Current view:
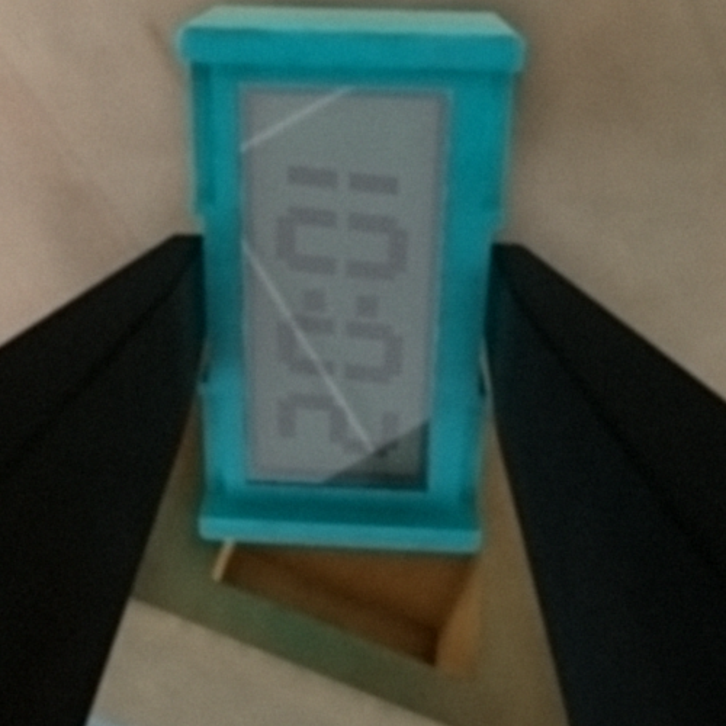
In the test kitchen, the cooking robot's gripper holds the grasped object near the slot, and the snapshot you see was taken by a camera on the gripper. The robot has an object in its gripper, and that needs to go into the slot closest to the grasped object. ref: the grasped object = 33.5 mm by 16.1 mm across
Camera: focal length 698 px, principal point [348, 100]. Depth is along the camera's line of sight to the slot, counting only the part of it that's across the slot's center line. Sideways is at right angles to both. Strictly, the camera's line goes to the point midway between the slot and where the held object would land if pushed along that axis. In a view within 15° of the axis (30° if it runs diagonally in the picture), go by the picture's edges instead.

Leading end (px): [341, 492]
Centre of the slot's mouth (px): [355, 562]
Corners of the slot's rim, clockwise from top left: [255, 463], [481, 549], [476, 684], [210, 578]
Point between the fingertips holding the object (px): [346, 280]
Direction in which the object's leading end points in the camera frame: [-0.02, 0.96, 0.27]
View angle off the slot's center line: 34 degrees

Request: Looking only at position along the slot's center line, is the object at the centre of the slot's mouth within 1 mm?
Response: No
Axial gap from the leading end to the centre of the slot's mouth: 9 mm
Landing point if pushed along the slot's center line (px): [325, 536]
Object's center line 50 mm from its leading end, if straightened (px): [460, 174]

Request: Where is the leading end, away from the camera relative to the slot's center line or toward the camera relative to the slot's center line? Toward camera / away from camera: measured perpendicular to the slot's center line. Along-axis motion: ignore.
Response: Away

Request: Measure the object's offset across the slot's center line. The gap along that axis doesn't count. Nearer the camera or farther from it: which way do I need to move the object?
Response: Nearer the camera.

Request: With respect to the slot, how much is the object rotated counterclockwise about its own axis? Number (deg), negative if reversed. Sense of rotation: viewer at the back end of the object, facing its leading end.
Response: 9

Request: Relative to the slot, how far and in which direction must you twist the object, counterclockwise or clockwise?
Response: Twist it 9° clockwise.

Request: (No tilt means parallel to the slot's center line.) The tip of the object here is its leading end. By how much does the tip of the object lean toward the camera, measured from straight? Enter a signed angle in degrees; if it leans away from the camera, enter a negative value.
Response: 5°

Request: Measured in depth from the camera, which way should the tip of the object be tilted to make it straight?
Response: Away from the camera

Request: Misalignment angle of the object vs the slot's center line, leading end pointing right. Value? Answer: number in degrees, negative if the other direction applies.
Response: 15

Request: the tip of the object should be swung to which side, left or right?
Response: left
